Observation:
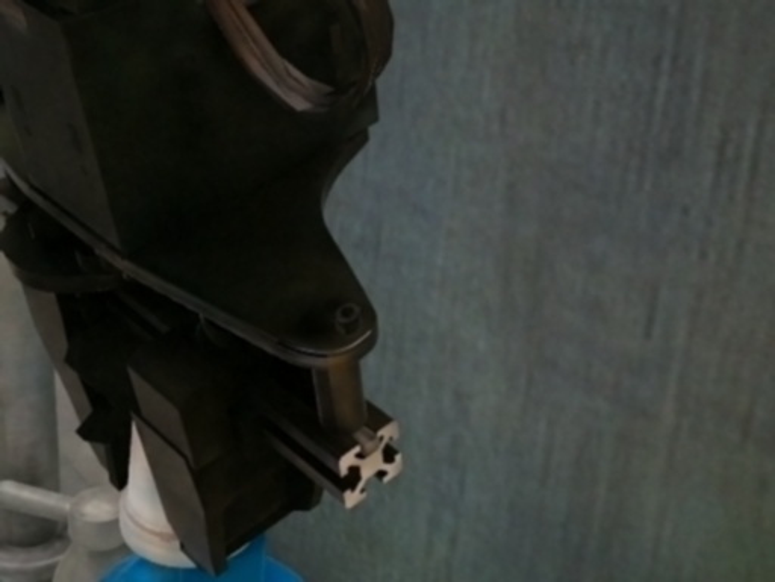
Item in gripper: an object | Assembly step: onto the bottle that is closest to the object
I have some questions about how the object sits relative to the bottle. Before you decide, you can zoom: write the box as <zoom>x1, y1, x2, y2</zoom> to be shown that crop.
<zoom>30, 292, 320, 582</zoom>
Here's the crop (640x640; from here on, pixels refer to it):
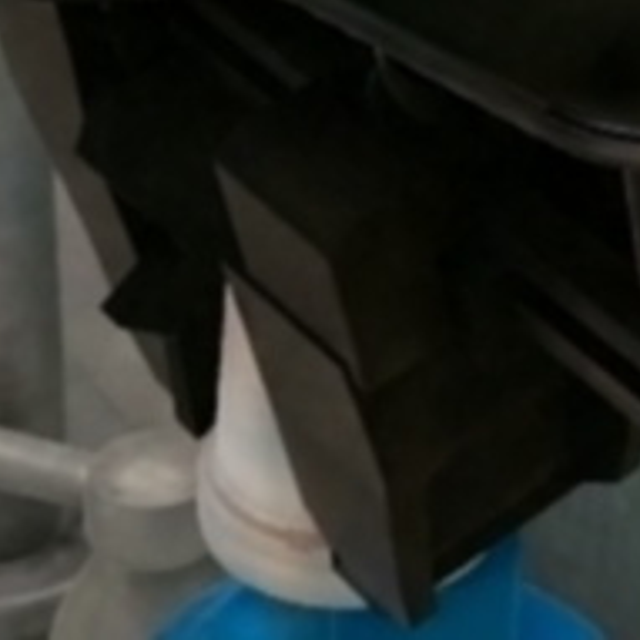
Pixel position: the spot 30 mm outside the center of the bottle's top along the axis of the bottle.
[437, 217]
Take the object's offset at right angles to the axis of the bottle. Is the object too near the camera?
No
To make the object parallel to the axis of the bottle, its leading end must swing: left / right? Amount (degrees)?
Left, 1 degree
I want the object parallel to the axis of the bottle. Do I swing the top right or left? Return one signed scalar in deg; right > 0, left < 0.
1
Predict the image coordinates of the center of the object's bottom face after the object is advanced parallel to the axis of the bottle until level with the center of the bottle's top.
[354, 524]
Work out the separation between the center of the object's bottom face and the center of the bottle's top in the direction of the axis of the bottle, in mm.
2 mm
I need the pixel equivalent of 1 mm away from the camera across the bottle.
7.5
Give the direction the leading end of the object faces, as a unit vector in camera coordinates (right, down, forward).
[-0.07, 0.87, 0.49]
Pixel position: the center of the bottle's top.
[426, 531]
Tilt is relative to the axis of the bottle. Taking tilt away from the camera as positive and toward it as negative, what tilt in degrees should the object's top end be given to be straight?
+3°
